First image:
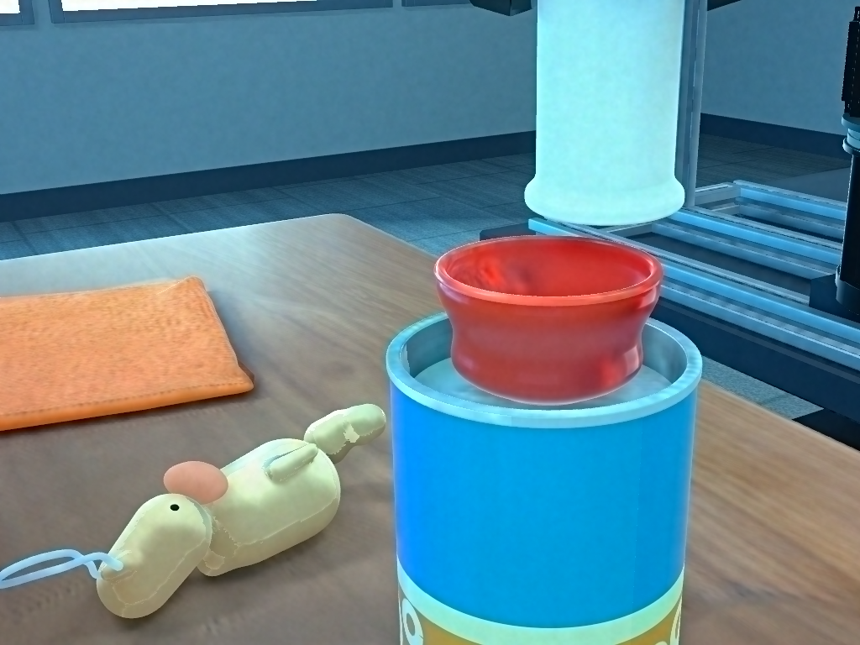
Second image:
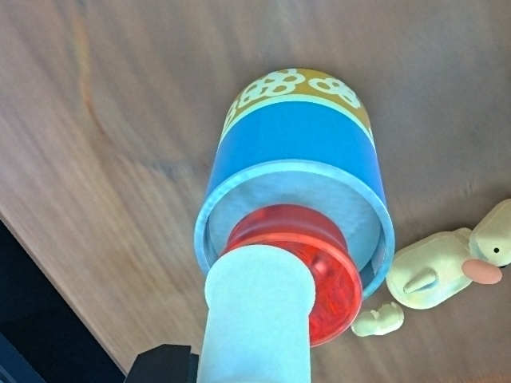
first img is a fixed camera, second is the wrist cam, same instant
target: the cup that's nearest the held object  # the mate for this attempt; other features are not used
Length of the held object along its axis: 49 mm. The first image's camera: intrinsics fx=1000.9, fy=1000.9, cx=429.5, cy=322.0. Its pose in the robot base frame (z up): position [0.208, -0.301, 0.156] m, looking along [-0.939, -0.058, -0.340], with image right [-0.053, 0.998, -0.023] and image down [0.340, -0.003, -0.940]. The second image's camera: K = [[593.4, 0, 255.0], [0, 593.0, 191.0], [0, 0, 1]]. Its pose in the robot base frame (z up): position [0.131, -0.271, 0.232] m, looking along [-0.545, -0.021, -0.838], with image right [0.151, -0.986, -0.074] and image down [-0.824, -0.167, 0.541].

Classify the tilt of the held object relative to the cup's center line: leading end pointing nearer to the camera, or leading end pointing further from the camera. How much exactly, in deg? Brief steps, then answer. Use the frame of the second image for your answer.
If it were straight, the held object would be seen about 42° from end-on
It's seen about 38° from end-on
Its rear end leans 42 - 38 = 4° nearer to the camera, so its leading end points further from the camera
Final answer: Further, 4 deg

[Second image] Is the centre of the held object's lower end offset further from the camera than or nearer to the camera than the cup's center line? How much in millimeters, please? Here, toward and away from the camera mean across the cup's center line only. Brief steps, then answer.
The second image: leading end at (260, 289), cup at (284, 297)
The first image: leading end at (603, 201), cup at (547, 263)
Let g be the gap along the axis, d the offset away from the second image's camera, and s the offset to the right in the second image
s ≈ -7.1 mm
In the second image it looks -1.7 mm out along the axis: 0.68 g + 0.73 d + 0.02 s = -1.7
In the first image it looks 11.7 mm out along the axis: 0.96 g + 0.28 d - 0.05 s = 11.7
Solving: g = 17.1 mm, d = -18.0 mm
Final answer: Nearer, 18.0 mm

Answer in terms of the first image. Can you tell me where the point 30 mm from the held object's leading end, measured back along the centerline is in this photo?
(608, 35)

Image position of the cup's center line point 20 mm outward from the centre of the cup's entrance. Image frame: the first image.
(549, 168)

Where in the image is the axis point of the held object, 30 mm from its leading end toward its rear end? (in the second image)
(254, 373)

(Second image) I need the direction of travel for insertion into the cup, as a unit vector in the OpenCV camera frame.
[0.07, -0.54, 0.84]

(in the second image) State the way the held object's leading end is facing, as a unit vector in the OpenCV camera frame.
[0.05, -0.48, 0.88]

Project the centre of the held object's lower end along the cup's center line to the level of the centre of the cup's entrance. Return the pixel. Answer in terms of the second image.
(264, 249)

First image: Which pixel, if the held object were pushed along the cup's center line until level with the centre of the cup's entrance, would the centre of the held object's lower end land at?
(600, 288)
